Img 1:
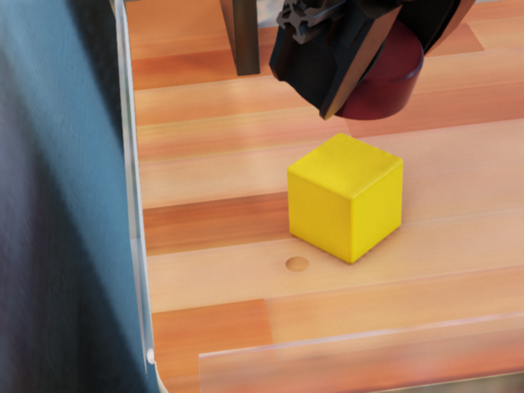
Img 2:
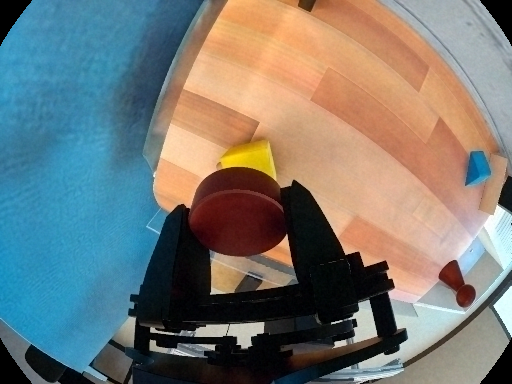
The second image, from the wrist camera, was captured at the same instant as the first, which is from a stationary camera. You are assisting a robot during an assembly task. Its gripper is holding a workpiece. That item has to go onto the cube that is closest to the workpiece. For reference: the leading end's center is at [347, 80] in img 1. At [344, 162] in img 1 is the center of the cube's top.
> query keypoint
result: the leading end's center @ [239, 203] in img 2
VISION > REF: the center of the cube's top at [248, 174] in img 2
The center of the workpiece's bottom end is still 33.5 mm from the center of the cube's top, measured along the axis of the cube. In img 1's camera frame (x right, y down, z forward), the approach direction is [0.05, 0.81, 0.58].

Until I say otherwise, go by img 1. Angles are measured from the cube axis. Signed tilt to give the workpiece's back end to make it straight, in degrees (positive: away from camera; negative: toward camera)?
+8°
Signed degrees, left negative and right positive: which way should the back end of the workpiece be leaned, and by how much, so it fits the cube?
-14°
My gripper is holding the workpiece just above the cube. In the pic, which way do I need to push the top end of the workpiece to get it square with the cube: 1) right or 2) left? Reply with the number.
2
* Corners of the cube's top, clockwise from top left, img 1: [285, 166], [339, 130], [404, 158], [350, 197]
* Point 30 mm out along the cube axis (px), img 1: [344, 86]
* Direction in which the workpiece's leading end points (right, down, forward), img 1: [-0.19, 0.70, 0.69]
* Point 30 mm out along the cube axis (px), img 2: [241, 196]
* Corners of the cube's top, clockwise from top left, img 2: [219, 157], [266, 147], [276, 191], [232, 199]
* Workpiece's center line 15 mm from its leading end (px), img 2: [238, 228]
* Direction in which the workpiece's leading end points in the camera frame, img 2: [-0.03, -0.64, 0.77]
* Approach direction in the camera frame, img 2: [0.08, -0.42, 0.91]
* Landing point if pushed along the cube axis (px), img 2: [248, 177]
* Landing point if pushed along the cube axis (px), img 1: [347, 165]
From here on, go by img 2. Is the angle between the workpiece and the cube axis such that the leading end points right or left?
Left
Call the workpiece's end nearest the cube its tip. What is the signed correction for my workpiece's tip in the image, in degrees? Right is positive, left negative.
11°
